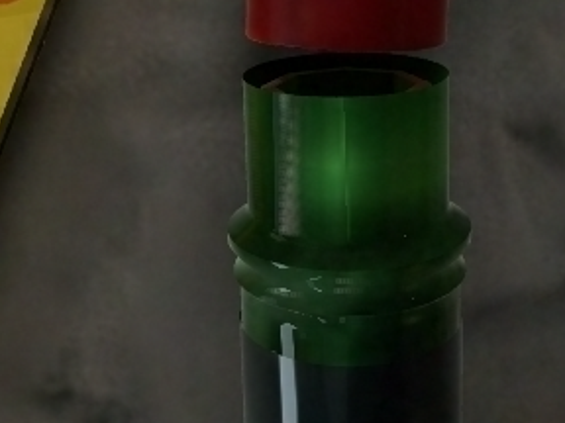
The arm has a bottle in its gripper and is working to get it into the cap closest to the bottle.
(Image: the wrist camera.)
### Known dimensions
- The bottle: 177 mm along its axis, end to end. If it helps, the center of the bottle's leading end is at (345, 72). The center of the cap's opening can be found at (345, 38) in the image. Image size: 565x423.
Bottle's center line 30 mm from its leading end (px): (350, 327)
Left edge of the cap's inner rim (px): (249, 34)
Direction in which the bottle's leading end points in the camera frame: [-0.03, -0.98, -0.20]
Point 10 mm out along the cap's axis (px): (342, 121)
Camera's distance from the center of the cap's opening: 11.6 cm
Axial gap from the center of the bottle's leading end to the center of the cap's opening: 2.7 mm
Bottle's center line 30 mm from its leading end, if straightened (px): (336, 334)
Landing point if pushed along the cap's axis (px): (346, 48)
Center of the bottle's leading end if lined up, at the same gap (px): (345, 60)
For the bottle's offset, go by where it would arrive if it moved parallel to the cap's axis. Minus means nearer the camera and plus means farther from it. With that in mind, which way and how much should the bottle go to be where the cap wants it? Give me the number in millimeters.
+9.0 mm
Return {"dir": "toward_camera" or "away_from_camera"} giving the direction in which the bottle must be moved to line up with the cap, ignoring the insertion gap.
{"dir": "away_from_camera"}
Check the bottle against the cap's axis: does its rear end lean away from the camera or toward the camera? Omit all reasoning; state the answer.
Away
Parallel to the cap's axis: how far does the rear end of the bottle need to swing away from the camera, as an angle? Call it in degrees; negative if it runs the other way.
-4
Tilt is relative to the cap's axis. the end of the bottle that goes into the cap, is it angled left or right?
left
